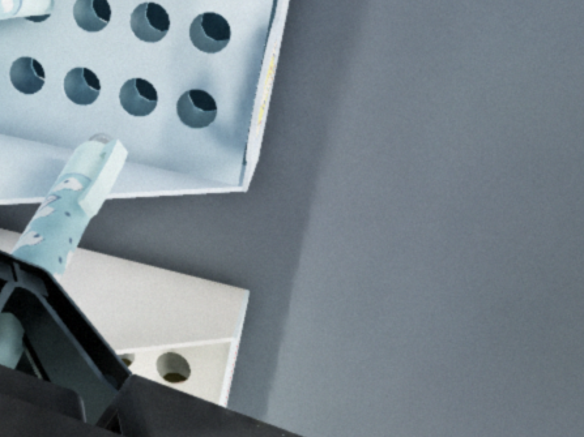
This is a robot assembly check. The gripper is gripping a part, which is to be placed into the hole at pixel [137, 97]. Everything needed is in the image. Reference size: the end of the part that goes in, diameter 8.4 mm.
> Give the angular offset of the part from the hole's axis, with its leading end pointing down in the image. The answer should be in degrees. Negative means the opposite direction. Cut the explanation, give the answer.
-2
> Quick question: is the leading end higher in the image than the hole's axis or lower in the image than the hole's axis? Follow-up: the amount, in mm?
9 mm lower
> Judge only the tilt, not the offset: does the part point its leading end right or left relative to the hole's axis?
Left
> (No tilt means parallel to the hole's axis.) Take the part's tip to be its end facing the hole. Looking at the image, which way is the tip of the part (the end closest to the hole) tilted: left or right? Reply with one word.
left
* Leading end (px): [102, 146]
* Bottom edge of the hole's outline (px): [137, 117]
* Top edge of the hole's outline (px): [138, 77]
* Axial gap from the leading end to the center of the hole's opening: 22 mm
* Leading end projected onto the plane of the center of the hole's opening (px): [122, 125]
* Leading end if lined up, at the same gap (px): [119, 116]
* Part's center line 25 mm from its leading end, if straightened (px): [76, 174]
